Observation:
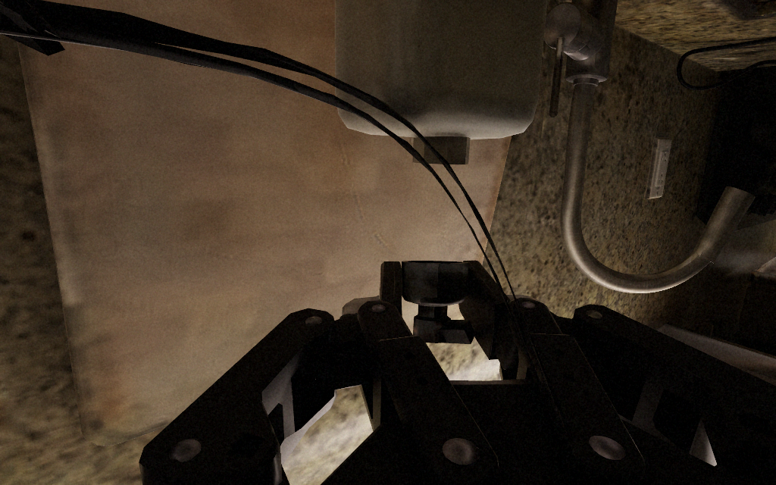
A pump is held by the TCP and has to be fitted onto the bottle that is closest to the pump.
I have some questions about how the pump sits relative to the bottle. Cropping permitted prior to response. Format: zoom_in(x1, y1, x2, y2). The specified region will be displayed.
zoom_in(260, 130, 550, 420)
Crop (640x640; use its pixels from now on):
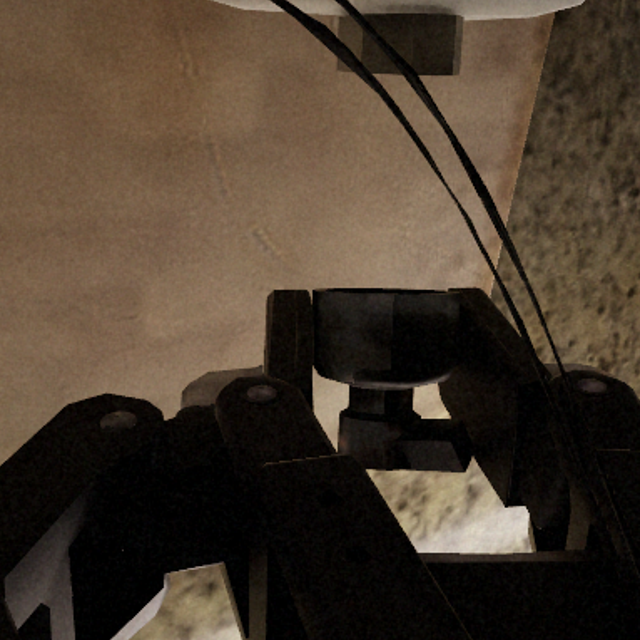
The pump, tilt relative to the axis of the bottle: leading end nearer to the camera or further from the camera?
further
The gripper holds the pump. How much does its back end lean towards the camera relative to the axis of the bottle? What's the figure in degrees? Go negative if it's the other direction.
11.2
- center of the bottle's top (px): [398, 72]
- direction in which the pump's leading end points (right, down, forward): [0.04, -1.00, -0.03]
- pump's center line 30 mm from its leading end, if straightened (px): [376, 448]
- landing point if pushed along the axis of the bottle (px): [398, 71]
